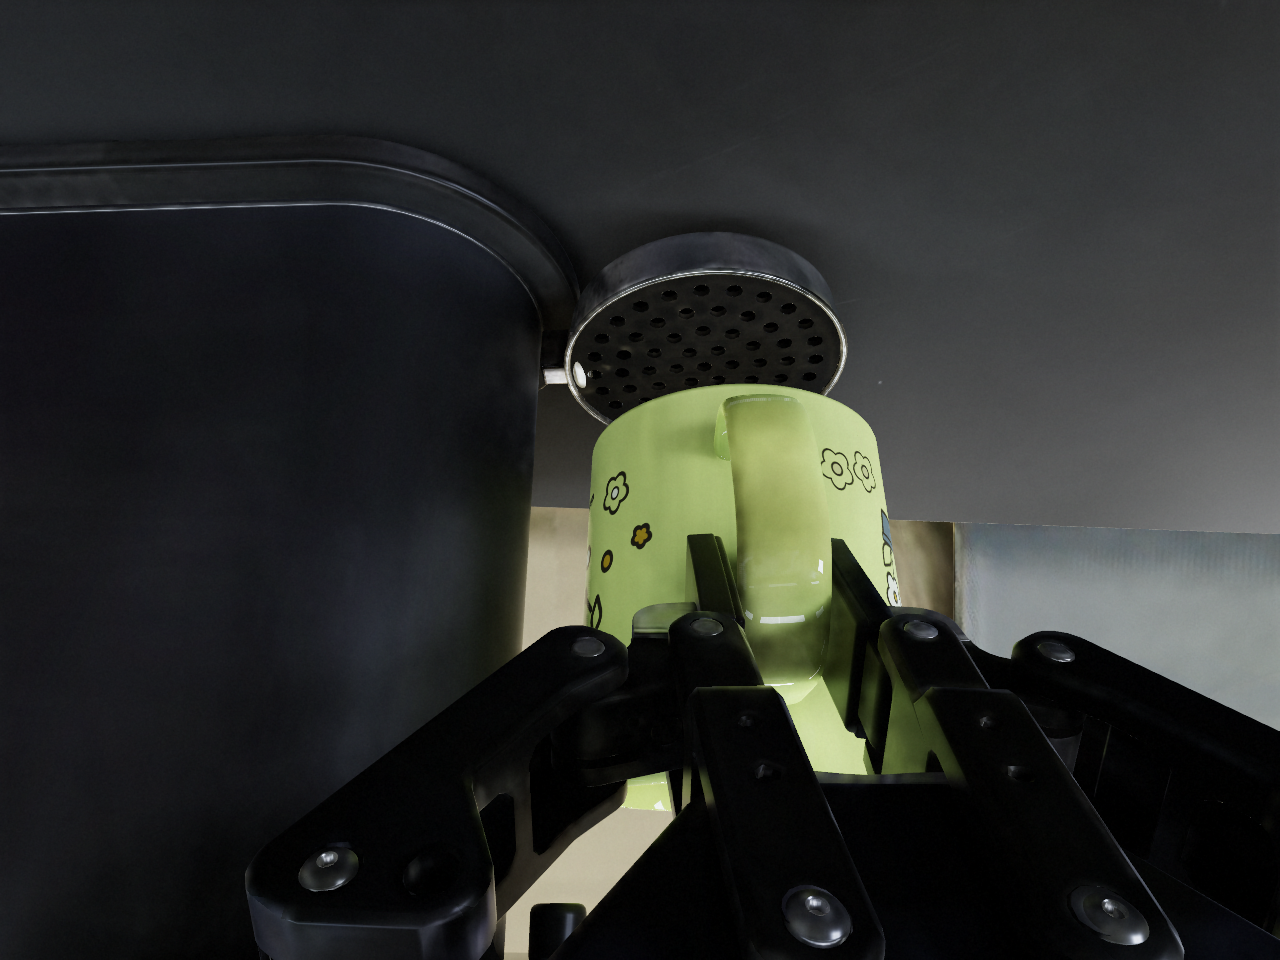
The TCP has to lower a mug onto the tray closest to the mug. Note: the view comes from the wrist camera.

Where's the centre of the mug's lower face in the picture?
(731, 458)
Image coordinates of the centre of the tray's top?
(692, 371)
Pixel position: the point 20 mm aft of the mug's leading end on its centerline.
(734, 519)
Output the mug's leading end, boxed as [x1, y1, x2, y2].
[593, 380, 875, 514]
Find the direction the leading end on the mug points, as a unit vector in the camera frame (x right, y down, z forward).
[0.01, -0.90, 0.45]
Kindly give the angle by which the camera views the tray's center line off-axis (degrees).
54.0
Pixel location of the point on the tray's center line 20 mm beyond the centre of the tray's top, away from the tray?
(695, 423)
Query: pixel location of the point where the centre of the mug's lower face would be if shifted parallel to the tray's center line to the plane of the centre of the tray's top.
(725, 367)
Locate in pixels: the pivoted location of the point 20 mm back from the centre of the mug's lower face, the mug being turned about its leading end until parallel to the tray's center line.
(736, 518)
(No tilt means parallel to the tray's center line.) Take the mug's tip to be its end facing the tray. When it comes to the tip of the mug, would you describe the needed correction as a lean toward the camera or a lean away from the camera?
Away
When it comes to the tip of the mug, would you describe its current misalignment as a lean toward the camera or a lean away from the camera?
Toward
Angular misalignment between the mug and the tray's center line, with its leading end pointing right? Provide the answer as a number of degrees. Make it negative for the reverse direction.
1.5
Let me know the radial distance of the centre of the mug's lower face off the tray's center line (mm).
10.5
